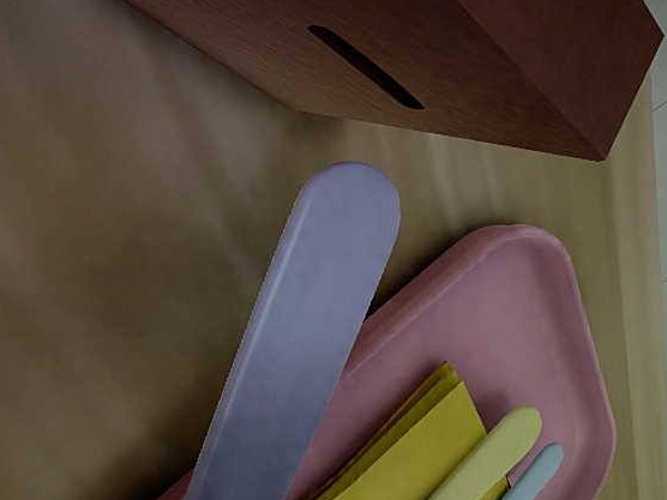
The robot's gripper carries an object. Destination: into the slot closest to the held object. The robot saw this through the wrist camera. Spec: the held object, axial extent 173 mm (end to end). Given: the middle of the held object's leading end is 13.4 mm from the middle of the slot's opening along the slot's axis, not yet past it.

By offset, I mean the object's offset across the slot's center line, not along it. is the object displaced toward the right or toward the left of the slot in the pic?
toward the right
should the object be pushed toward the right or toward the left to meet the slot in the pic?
toward the left
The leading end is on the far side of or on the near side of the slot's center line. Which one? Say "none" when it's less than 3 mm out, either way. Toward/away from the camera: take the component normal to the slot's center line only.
none
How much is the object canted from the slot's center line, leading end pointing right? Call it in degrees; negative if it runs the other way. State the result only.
-3
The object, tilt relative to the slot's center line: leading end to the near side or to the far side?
far side
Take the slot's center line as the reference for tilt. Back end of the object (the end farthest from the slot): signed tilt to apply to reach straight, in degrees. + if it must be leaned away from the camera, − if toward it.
3°
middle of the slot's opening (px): (371, 71)
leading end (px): (375, 168)
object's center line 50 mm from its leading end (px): (239, 482)
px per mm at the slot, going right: 6.5
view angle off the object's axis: 78°
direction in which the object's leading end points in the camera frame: [0.39, -0.91, 0.10]
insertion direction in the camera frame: [0.44, -0.90, 0.05]
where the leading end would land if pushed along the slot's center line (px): (414, 91)
